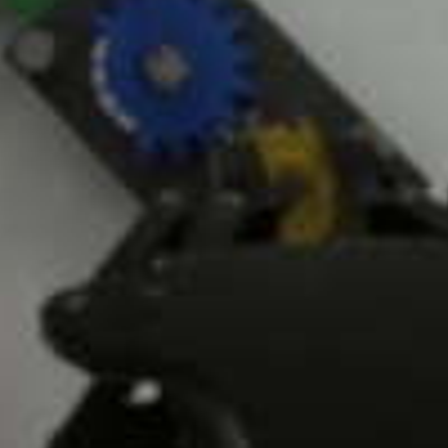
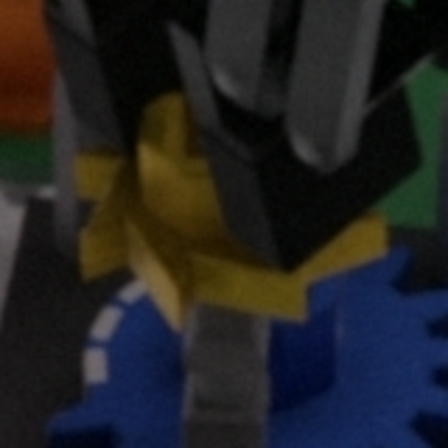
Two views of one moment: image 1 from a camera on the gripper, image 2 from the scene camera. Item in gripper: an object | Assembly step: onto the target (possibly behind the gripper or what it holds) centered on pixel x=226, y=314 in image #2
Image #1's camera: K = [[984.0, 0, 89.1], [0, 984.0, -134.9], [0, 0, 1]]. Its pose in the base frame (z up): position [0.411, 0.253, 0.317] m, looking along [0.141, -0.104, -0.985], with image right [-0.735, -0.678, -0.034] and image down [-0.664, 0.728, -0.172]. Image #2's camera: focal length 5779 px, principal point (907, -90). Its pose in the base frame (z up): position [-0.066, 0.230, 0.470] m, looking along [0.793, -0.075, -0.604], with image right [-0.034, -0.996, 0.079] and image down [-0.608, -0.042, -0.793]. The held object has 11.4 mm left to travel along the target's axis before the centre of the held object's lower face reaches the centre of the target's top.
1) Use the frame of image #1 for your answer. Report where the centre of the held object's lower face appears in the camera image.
(284, 186)

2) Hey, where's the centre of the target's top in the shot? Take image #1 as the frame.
(275, 180)

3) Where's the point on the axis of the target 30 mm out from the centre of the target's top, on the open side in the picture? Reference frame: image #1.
(299, 202)

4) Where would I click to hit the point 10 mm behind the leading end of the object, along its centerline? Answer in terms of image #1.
(292, 196)

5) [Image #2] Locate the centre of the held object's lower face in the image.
(230, 226)

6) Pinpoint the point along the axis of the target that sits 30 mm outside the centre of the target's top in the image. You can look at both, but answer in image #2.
(228, 79)

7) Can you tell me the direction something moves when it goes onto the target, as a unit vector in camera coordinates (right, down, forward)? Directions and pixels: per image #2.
[-0.08, 0.79, 0.60]

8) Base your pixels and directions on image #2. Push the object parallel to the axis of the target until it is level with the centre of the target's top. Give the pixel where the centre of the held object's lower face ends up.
(229, 314)

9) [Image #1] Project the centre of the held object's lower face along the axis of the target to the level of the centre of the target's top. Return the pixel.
(276, 178)

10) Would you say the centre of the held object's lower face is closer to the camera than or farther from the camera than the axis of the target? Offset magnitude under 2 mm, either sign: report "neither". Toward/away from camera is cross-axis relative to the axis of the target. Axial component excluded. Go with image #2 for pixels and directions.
neither

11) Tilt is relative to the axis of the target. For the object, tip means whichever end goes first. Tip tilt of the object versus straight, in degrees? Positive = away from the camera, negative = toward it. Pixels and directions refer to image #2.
+2.1°

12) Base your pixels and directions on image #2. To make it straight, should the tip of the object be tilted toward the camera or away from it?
The tip should be tilted 2.1° toward the camera.

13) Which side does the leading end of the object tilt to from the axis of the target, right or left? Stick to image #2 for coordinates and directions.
right
